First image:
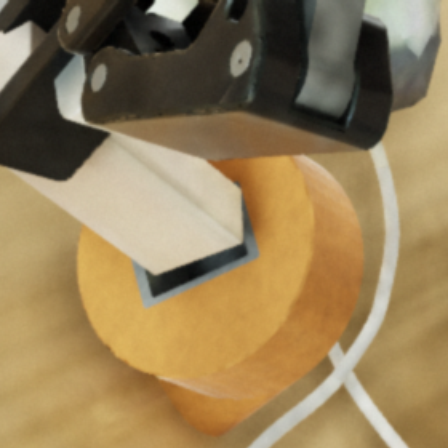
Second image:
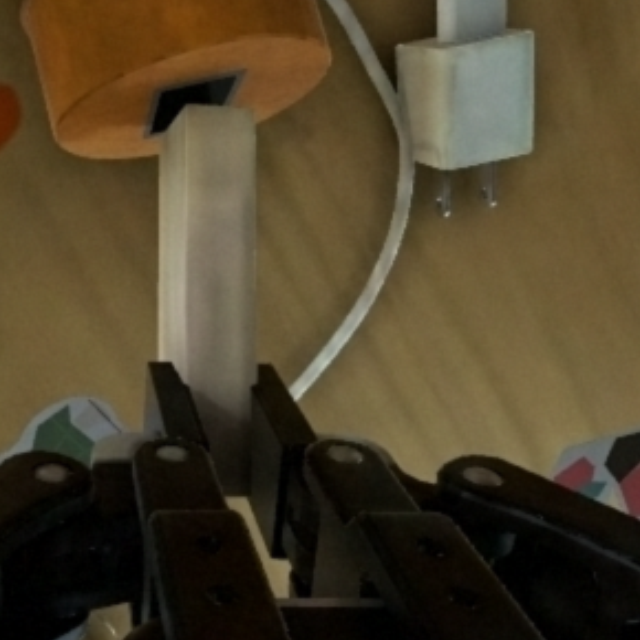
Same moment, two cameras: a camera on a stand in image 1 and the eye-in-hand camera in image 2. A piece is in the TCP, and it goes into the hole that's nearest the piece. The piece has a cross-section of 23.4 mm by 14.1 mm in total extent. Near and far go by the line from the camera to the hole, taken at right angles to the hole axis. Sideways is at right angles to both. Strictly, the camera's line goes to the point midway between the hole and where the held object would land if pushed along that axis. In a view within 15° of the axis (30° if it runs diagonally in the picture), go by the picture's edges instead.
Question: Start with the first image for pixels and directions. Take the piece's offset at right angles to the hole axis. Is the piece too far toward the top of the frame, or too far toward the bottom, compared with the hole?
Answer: Too far toward the top
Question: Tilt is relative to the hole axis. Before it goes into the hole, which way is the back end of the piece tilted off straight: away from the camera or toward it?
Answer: The back end is tilted 12° away from the camera.
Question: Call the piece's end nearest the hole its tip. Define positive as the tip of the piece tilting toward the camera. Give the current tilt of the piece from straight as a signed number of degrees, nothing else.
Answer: 12
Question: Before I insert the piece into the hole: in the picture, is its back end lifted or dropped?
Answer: Lifted
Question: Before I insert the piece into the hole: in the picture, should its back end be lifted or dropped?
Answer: Dropped
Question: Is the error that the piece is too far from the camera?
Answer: No
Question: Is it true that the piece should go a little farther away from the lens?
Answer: Yes
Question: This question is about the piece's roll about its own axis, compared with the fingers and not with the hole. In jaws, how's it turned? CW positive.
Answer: +6°
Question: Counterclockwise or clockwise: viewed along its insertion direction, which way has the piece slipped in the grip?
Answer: It has slipped clockwise in the grip.
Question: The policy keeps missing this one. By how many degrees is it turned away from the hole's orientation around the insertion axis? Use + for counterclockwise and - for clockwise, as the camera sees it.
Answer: -7°
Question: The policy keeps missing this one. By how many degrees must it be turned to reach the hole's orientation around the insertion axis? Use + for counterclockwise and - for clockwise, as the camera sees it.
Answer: 7°
